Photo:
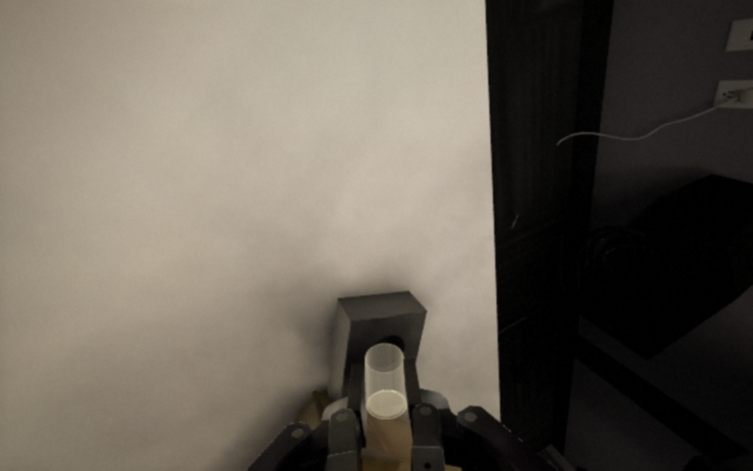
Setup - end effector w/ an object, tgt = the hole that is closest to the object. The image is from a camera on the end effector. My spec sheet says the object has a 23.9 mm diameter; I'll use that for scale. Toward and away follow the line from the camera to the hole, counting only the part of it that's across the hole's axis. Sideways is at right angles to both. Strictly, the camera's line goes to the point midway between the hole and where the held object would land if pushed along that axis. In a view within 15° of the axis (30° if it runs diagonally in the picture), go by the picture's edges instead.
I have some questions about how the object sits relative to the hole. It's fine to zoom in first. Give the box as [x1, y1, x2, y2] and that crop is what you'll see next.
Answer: [330, 310, 450, 430]
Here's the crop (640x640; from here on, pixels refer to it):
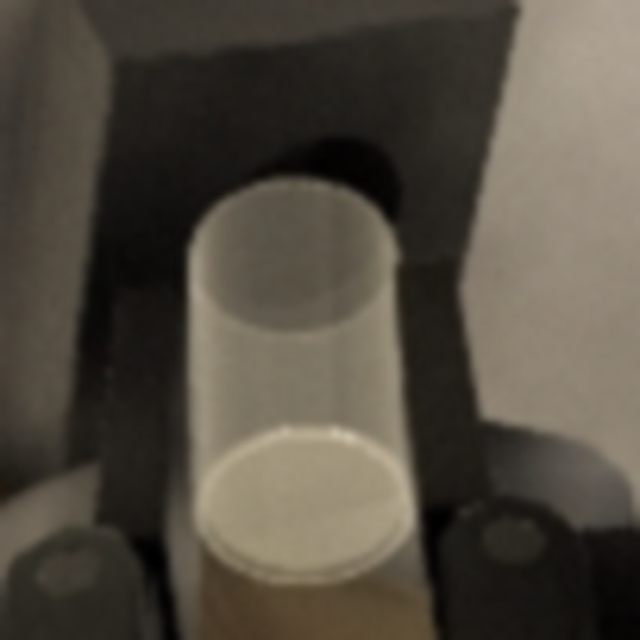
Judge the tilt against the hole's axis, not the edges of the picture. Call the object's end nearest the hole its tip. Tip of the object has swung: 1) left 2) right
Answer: 2
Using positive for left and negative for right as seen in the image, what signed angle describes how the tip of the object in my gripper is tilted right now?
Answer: -20°
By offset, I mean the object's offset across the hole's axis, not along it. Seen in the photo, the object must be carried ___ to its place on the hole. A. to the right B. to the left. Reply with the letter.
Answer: A
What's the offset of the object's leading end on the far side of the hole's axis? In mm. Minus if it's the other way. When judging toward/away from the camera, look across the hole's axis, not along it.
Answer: -4.7
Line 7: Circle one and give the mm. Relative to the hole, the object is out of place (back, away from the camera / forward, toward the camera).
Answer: Forward, toward the camera, 4.7 mm
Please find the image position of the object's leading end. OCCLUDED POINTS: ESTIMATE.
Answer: (293, 259)
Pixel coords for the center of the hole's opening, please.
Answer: (308, 223)
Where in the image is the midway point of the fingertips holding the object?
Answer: (299, 357)
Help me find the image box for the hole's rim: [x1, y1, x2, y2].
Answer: [213, 137, 400, 307]
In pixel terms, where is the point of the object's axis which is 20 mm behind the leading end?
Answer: (299, 402)
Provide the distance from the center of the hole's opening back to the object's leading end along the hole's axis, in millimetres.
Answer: 7.2 mm
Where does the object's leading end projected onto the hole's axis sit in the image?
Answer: (334, 264)
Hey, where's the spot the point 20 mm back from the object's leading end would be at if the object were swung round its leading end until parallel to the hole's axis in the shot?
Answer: (371, 389)
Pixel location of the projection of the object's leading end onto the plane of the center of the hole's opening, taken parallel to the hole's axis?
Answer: (268, 217)
